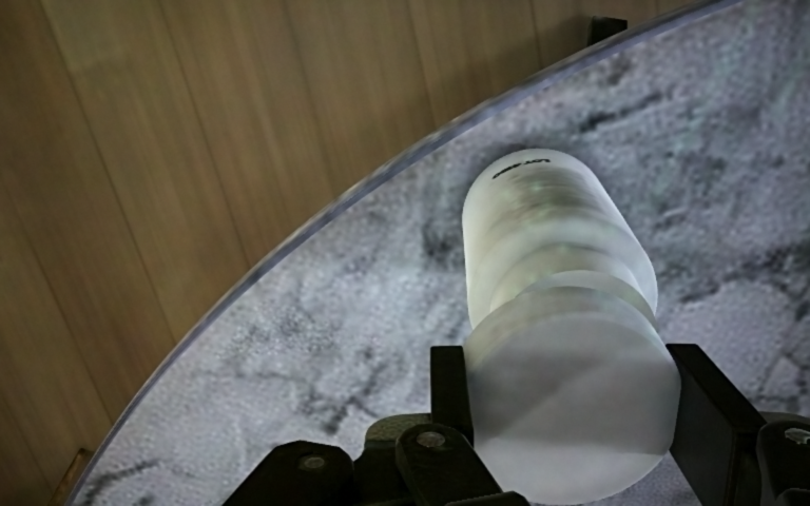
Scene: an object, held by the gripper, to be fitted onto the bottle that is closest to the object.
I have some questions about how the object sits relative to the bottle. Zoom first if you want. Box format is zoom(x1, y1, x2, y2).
zoom(360, 136, 730, 506)
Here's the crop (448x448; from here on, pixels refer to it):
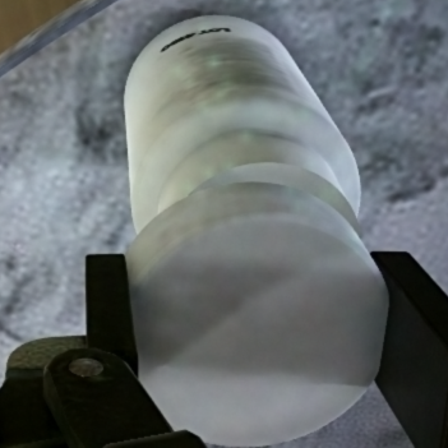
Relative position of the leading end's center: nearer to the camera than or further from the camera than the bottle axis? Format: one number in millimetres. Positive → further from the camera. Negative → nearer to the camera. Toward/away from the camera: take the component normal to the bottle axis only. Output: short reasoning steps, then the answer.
Leading end at (241, 298), bottle at (260, 252)
Gap along the axis ≈ 23.2 mm
Pushed straight on, it lands at (225, 237)
Its miss has a component of 23.9 px nearer to the camera
Scale that way ≈ 4.25 px/mm
Offset = 23.9 / 4.25 = 5.6 mm
So: -5.6
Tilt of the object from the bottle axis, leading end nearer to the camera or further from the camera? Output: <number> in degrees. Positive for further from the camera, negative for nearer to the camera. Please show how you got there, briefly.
If it were straight, the object would be seen about 33° from end-on
It's seen about 33° from end-on
Its tail end leans 33 - 33 = 0°
So: 0
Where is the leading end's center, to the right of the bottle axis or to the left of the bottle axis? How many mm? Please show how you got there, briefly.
Leading end at (241, 298), bottle at (260, 252)
Gap along the axis ≈ 23.2 mm
Pushed straight on, it lands at (225, 237)
Its miss has a component of 30.0 px to the left
Scale that way ≈ 4.92 px/mm
Offset = 30.0 / 4.92 = 6.1 mm
So: left, 6.1 mm
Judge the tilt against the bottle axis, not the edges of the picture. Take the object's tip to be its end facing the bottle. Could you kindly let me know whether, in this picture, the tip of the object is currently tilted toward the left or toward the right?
The tip is tilted toward the left.
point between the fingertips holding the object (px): (239, 297)
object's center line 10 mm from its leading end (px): (252, 328)
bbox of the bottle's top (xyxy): [162, 163, 362, 334]
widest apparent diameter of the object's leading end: 260 px
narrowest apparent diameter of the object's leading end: 221 px
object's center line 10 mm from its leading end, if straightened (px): (249, 330)
